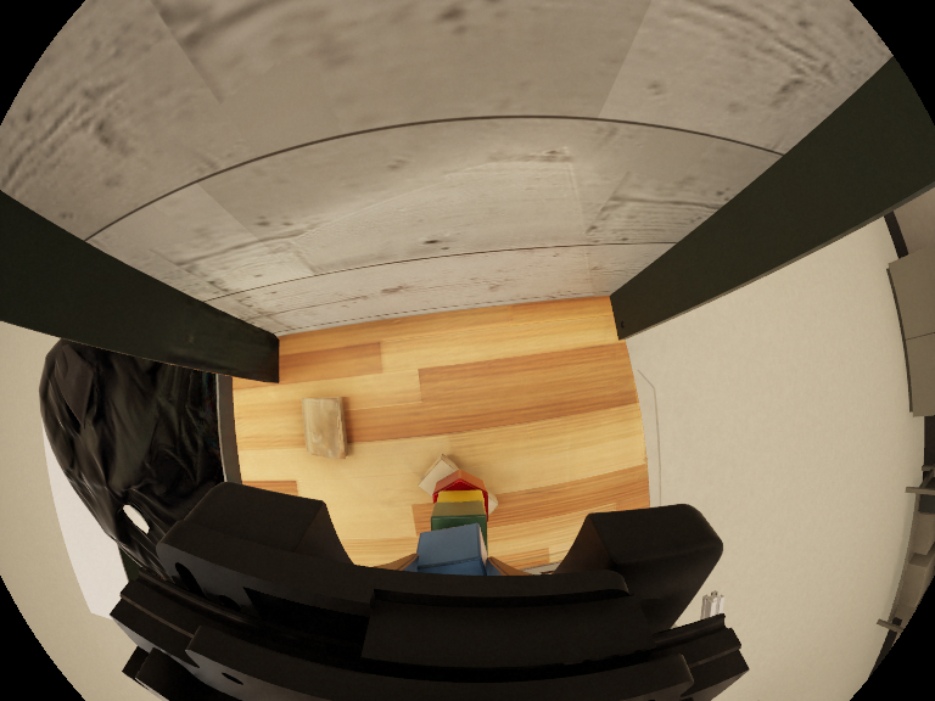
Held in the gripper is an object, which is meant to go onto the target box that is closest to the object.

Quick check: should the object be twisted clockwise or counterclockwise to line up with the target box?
clockwise
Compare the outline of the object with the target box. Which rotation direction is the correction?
Clockwise
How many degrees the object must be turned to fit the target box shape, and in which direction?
11° clockwise
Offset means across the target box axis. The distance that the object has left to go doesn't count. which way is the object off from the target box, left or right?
left
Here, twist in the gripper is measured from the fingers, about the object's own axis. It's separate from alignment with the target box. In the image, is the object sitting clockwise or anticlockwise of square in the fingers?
anticlockwise
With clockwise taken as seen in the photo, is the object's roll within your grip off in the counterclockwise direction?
Yes
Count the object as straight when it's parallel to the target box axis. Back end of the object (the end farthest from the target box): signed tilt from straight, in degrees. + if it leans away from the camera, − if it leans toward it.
14°
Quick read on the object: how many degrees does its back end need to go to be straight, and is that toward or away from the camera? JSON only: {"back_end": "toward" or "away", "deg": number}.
{"back_end": "toward", "deg": 14}
